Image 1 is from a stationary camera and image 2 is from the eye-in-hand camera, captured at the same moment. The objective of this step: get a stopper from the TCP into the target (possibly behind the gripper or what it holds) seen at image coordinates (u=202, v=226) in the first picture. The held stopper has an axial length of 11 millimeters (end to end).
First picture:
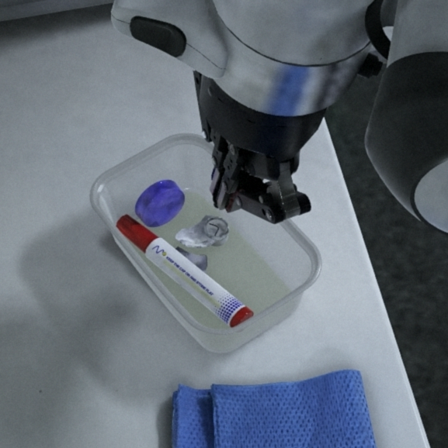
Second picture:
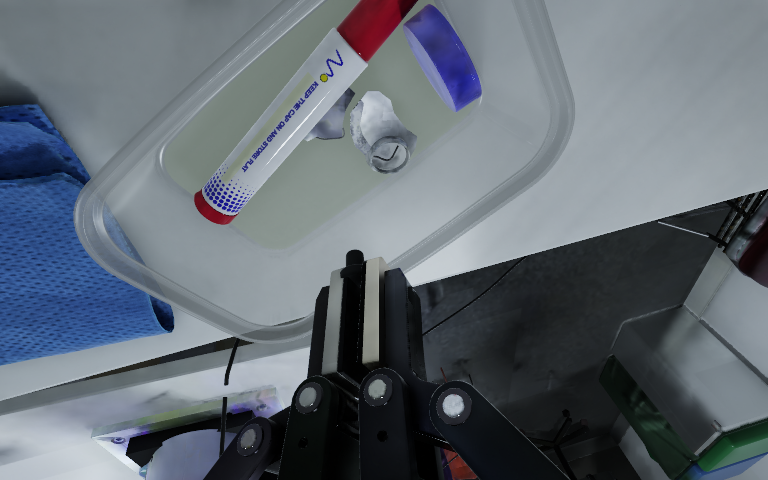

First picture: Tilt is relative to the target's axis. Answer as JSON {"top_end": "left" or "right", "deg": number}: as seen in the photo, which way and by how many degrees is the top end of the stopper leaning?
{"top_end": "right", "deg": 12}

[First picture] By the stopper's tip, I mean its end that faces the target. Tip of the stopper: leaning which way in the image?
Left

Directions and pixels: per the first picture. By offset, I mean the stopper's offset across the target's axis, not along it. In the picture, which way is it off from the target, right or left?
right

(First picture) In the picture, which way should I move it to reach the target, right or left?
left
